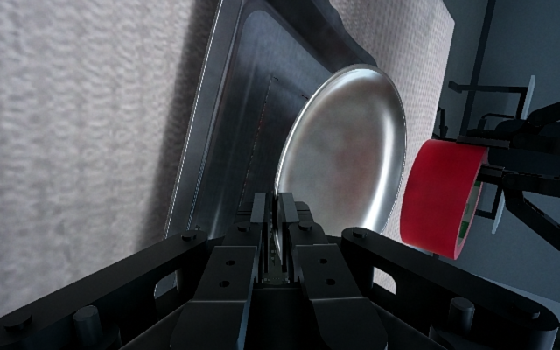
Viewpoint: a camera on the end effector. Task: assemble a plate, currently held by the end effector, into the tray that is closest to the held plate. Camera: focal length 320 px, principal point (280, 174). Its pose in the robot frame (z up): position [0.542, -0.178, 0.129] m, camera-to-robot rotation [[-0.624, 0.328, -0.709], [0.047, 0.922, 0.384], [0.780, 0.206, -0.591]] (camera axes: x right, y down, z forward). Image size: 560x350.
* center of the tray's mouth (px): (293, 206)
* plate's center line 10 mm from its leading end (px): (350, 180)
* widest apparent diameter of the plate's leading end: 167 px
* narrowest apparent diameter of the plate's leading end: 94 px
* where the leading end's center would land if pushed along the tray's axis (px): (311, 170)
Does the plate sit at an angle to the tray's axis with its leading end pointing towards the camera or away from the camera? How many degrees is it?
7° away
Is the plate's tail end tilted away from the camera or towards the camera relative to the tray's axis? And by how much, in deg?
7° towards
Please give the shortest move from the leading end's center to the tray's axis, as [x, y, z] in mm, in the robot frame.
[22.3, 17.9, 0.0]
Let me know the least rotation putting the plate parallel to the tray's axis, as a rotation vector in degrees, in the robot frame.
[-1, -7, 0]
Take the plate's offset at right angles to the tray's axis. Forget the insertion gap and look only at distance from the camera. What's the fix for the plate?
Move it toward the camera.
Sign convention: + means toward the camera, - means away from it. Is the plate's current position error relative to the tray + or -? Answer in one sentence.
The error is -.
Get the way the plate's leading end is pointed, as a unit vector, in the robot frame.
[-0.12, 0.02, -0.99]
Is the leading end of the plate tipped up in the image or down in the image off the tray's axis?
up
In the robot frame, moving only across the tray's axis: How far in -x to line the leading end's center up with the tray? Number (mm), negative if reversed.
-22.3
